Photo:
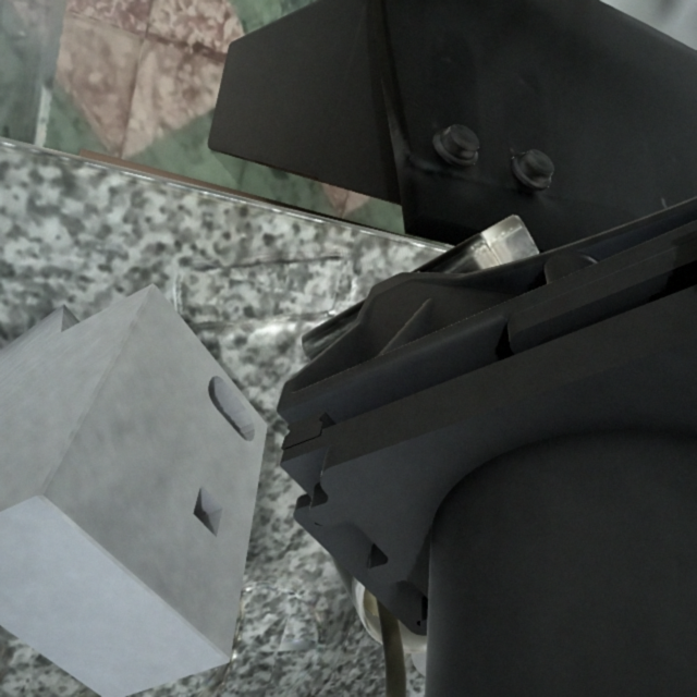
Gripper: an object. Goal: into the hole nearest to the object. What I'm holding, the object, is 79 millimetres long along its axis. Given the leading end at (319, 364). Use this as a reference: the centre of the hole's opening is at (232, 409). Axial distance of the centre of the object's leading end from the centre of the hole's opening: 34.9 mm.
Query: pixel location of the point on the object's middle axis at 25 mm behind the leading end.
(382, 328)
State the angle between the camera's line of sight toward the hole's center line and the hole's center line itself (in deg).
63
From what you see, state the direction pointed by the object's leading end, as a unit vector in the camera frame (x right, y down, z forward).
[-0.84, 0.47, 0.27]
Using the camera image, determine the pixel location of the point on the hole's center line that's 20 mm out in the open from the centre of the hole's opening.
(281, 387)
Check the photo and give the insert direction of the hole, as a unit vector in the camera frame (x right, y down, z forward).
[-0.88, 0.40, 0.26]
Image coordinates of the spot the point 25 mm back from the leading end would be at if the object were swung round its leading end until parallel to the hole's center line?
(385, 334)
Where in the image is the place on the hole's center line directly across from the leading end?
(319, 370)
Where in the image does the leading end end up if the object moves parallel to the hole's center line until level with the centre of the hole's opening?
(233, 403)
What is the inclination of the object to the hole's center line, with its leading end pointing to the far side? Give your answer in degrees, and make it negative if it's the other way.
0
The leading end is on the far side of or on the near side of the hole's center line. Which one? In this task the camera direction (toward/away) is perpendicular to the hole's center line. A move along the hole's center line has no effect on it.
Far side
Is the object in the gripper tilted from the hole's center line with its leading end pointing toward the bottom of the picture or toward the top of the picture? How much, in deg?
5° down
